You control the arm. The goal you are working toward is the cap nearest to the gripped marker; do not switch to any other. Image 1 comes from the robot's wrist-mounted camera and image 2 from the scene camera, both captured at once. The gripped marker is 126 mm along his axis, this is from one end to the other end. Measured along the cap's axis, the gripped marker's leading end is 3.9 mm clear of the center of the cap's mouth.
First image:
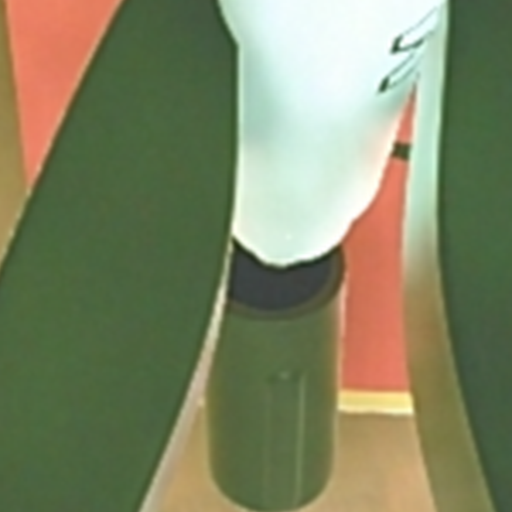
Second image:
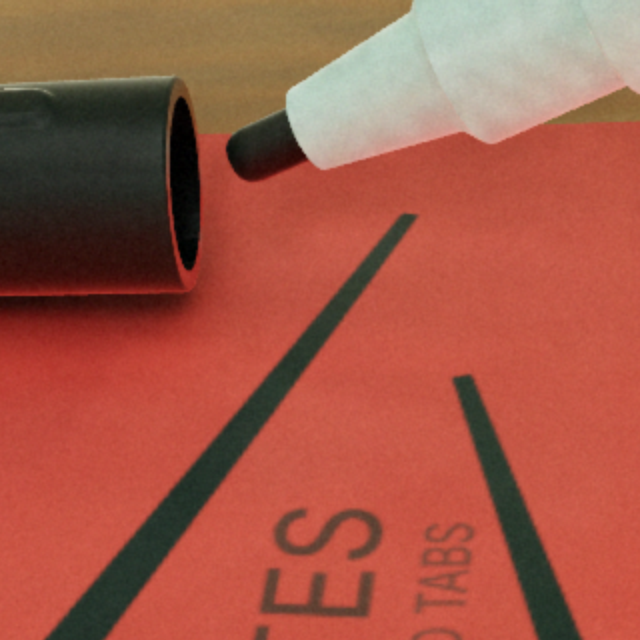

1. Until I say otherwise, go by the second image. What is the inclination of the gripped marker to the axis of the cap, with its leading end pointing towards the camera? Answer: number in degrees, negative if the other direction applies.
-15.1
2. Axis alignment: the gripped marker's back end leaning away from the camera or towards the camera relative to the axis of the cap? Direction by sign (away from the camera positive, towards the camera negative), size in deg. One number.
-15.1
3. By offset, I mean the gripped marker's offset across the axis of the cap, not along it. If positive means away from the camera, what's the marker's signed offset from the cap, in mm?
-1 mm
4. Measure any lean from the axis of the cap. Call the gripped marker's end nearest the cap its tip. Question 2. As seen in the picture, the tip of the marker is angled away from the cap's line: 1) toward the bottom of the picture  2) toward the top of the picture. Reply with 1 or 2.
1
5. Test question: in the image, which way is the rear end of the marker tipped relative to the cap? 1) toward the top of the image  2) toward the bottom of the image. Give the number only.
1
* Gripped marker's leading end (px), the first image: (275, 250)
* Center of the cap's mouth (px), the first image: (270, 261)
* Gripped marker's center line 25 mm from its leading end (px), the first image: (292, 169)
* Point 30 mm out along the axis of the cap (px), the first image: (271, 39)
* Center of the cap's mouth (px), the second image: (185, 184)
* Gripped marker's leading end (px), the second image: (235, 162)
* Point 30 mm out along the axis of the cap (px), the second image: (611, 170)
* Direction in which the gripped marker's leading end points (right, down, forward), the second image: [-0.87, 0.33, 0.35]
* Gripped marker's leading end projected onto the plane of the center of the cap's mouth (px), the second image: (180, 164)
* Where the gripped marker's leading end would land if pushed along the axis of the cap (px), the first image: (275, 276)
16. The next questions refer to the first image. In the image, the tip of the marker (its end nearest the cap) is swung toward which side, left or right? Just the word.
left
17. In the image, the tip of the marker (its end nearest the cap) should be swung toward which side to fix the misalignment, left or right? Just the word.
right
